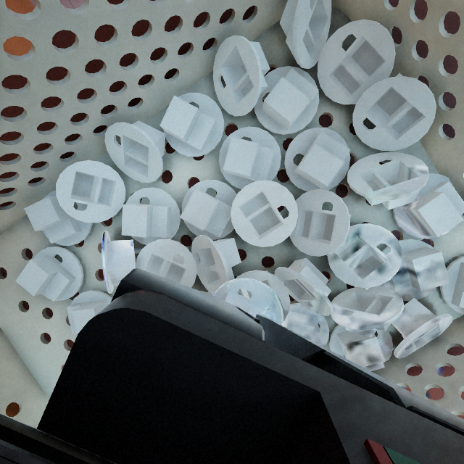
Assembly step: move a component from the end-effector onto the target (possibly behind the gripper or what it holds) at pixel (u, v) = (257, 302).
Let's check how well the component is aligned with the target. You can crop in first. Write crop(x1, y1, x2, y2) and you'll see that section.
crop(180, 230, 320, 370)
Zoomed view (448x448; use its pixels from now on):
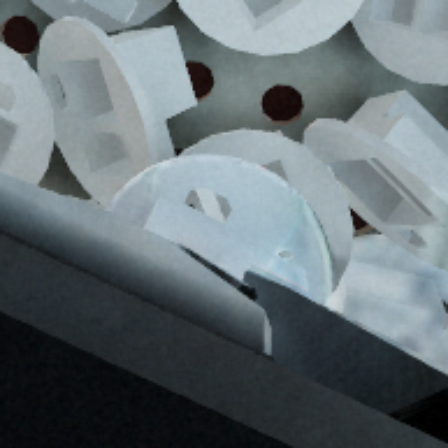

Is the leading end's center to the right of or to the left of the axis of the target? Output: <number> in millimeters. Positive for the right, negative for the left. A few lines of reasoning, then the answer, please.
Leading end at [211, 263], target at [248, 232]
Gap along the axis ≈ 18.4 mm
Pushed straight on, it lands at [216, 217]
Its miss has a component of 33.1 px to the left
Scale that way ≈ 6.19 px/mm
Offset = 33.1 / 6.19 = 5.3 mm
Answer: -5.3

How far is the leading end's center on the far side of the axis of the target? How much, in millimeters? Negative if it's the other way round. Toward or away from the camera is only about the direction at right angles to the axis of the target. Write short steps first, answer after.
Leading end at [211, 263], target at [248, 232]
Gap along the axis ≈ 18.4 mm
Pushed straight on, it lands at [216, 217]
Its miss has a component of 12.7 px nearer to the camera
Scale that way ≈ 5.94 px/mm
Offset = 12.7 / 5.94 = 2.1 mm
Answer: -2.1

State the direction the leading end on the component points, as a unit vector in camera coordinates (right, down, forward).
[0.12, -0.18, 0.98]
